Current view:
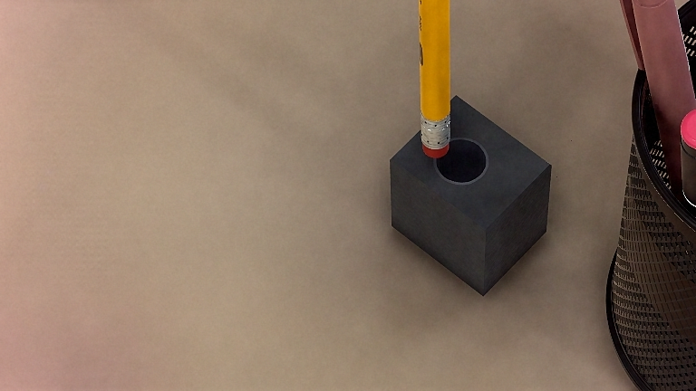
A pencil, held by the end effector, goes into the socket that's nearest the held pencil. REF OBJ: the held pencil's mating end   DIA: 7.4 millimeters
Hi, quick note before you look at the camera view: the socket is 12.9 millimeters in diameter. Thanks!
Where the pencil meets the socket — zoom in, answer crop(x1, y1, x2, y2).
crop(360, 70, 520, 230)
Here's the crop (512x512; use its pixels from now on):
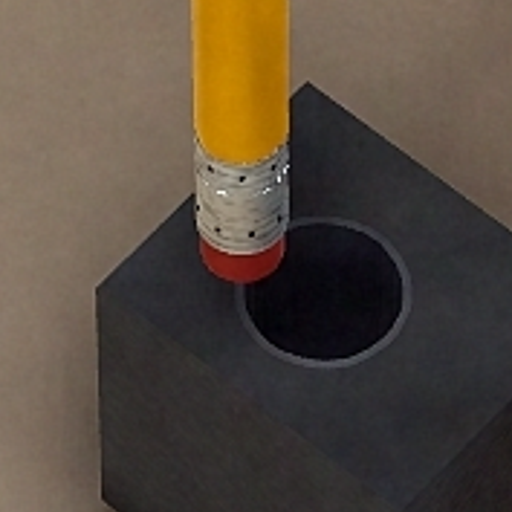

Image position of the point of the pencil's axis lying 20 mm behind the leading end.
[240, 101]

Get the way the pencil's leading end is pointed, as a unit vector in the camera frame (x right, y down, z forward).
[0.04, 0.57, 0.82]

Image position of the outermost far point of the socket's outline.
[324, 222]

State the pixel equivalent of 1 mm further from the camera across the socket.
10.7

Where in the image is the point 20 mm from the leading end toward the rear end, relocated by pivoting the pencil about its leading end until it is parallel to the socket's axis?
[242, 120]

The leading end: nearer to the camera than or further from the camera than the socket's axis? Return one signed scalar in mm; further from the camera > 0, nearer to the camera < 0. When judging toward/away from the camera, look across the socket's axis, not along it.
1

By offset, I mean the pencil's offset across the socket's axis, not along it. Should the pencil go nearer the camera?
Yes

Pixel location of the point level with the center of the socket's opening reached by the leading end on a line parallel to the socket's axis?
[242, 282]

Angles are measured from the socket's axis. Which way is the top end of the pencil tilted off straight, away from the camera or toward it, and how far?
Away from the camera, 5 degrees

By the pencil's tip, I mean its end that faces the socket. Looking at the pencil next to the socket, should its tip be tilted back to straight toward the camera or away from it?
Its tip should be tilted back away from the camera.

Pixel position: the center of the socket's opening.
[323, 291]

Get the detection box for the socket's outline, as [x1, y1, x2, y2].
[243, 223, 403, 360]

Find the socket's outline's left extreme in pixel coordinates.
[243, 290]
